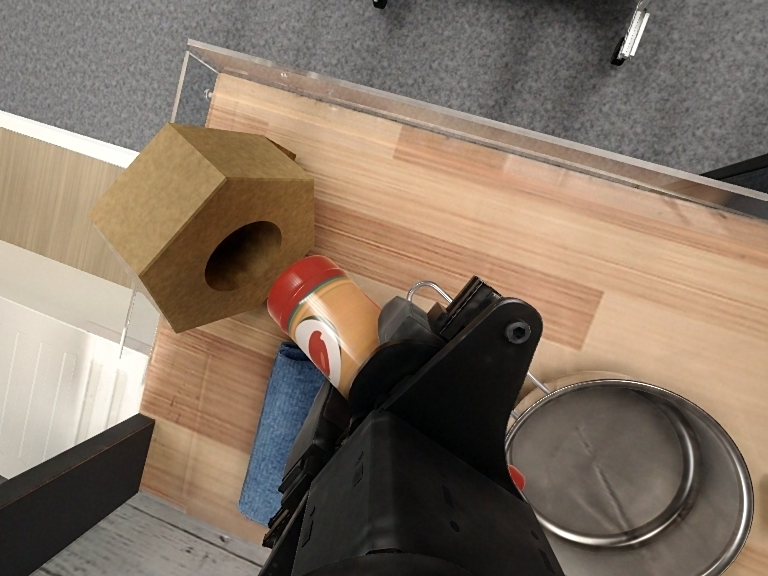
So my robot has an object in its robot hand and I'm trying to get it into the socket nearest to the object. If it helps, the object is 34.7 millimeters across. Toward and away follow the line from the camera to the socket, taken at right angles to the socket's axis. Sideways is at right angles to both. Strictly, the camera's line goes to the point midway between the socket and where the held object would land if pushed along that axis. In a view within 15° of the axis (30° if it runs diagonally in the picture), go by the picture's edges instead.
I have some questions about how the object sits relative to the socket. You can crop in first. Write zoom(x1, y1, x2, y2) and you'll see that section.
zoom(180, 160, 410, 390)
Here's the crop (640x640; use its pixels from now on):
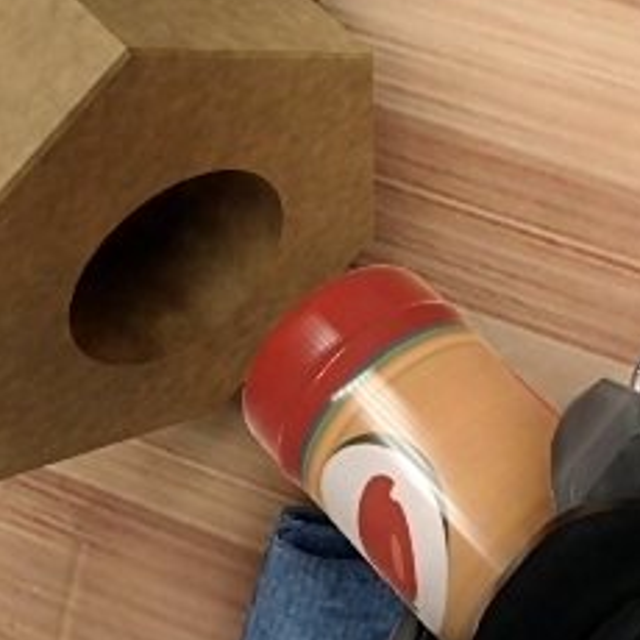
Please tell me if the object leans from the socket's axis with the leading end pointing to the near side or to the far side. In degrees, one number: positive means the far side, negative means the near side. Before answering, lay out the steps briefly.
Leading end at (328, 344)
30 mm back along its center line: (457, 476)
If it were straight, that would be at (464, 477)
The difference has a component of 5.5 px to the near side
At about 2.02 px/mm, that's 5.5 / 2.02 = 2.7 mm
Its rear end leans asin(2.7 / 30) = 5° that way, so its leading end points to the far side
So: 5
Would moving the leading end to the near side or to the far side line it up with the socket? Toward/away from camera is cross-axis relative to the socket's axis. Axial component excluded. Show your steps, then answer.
Leading end at (328, 344), socket at (183, 271)
Gap along the axis ≈ 20.4 mm
Pushed straight in, it lands at (243, 261)
Its miss has a component of 33.8 px to the far side
Scale that way ≈ 3.67 px/mm
Offset = 33.8 / 3.67 = 9.2 mm
So: Near side
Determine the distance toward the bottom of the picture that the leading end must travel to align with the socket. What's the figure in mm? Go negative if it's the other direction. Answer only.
7.4
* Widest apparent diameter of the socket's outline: 252 px
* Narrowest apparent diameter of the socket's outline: 142 px
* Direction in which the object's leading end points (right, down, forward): [-0.69, -0.62, 0.38]
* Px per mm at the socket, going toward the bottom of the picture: 6.9
